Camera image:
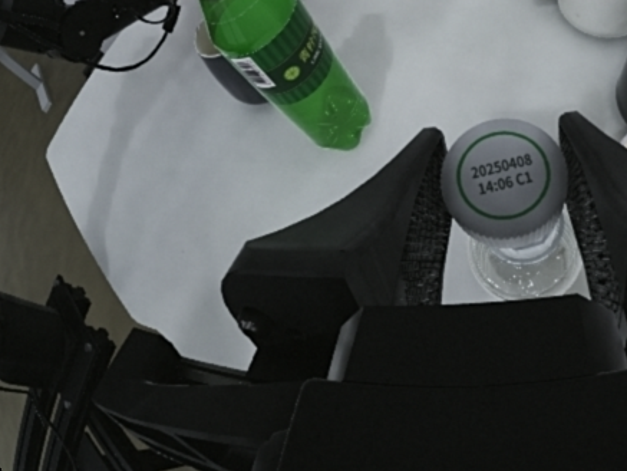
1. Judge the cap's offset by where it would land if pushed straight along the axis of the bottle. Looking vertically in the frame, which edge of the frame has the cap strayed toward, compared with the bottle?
The bottom edge
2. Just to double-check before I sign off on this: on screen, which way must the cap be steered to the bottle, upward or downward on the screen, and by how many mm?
Upward, 2 mm
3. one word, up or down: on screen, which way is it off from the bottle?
down
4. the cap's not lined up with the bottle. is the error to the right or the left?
to the left
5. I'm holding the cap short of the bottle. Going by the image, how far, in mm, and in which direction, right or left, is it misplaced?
3 mm, left
